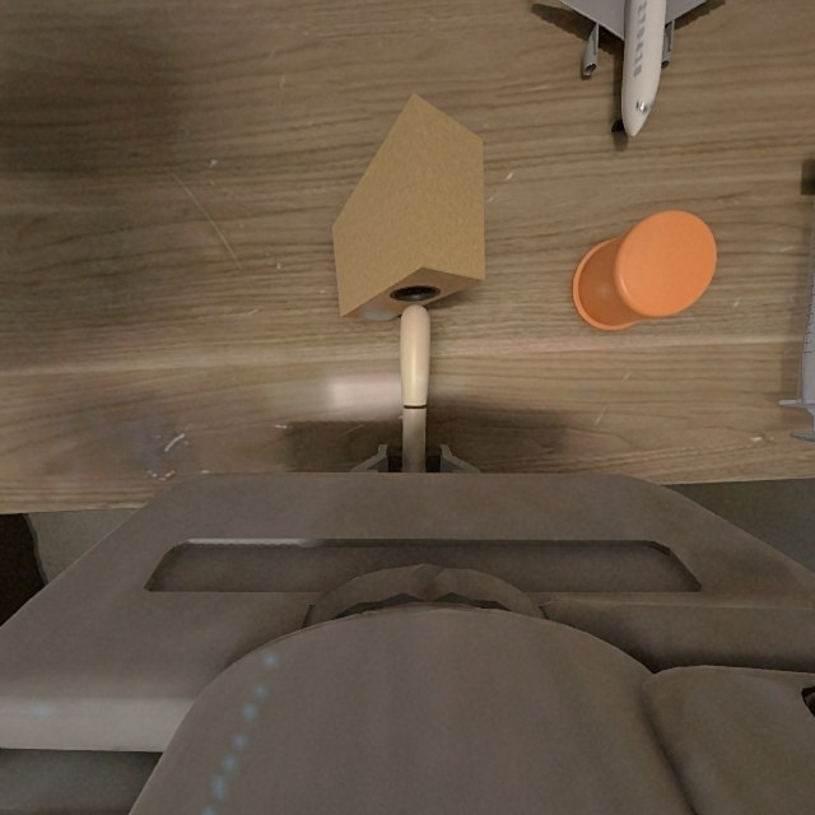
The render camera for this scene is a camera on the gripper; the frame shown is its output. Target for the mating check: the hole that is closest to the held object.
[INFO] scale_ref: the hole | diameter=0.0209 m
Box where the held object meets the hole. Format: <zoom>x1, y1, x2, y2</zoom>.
<zoom>310, 240, 470, 400</zoom>
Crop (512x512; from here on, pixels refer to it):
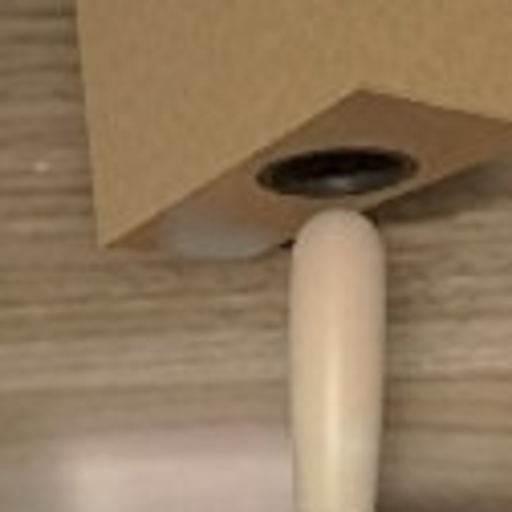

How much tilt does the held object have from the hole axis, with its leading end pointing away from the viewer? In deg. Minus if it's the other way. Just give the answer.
-1

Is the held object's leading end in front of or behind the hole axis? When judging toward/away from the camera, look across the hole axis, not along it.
Behind

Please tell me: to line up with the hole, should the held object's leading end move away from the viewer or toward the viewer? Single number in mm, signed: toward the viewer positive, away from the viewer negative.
14.3

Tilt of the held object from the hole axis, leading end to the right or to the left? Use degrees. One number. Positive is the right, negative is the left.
4

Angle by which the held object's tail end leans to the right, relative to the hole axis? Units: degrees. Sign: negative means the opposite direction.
-4

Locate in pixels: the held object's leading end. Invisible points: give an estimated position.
(338, 209)

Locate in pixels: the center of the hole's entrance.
(337, 174)

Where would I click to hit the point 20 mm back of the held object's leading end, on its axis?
(337, 330)

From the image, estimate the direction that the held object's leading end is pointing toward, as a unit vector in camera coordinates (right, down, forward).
[0.01, -0.99, -0.17]

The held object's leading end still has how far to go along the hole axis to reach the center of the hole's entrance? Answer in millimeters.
1.6 mm

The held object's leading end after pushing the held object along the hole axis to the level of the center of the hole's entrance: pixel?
(338, 199)
